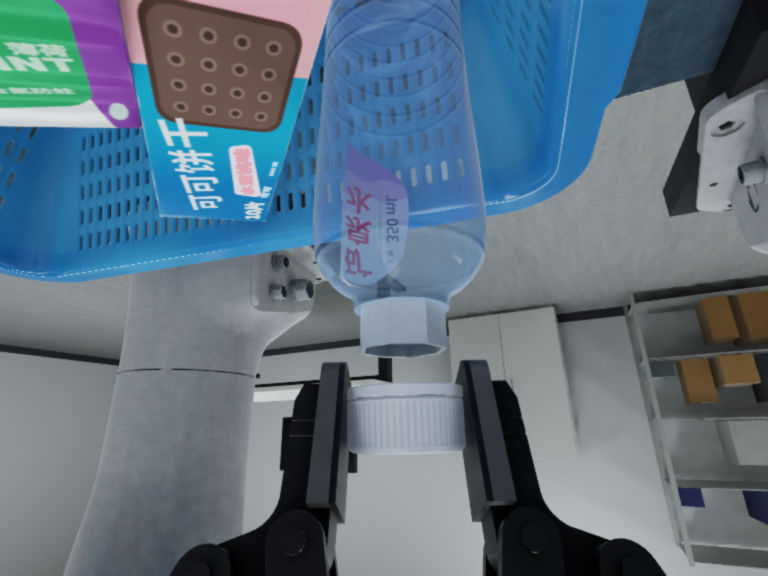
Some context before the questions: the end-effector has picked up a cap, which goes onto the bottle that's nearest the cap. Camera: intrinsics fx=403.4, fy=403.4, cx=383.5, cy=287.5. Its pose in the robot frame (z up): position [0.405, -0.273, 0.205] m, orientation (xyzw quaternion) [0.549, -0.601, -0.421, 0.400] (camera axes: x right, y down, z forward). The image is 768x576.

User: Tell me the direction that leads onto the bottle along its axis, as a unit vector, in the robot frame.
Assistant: [0.00, 0.00, -1.00]
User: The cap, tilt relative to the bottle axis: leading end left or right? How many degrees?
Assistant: 0°
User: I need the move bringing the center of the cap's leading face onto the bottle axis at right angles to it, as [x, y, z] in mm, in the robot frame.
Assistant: [-4.0, 0.1, 0.0]
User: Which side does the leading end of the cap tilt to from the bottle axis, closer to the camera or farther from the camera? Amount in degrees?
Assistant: 0°
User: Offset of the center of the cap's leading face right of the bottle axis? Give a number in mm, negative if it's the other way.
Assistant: 0.0
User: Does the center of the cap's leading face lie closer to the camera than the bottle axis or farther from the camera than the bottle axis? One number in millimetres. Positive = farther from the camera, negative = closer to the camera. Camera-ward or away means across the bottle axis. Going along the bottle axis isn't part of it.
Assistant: -4.0
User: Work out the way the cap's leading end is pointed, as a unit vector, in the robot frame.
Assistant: [0.00, 0.00, -1.00]
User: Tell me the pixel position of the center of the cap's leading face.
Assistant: [404, 387]
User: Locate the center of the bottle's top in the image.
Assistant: [402, 350]
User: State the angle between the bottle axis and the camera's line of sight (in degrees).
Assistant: 80
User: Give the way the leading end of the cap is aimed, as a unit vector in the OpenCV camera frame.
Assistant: [-0.02, -0.95, 0.32]
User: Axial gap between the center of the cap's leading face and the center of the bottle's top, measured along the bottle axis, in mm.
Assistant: 11.4 mm
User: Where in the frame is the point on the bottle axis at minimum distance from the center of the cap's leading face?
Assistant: [404, 389]
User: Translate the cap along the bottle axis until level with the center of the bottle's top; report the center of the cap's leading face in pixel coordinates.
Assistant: [402, 348]
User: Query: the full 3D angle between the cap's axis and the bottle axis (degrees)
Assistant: 0
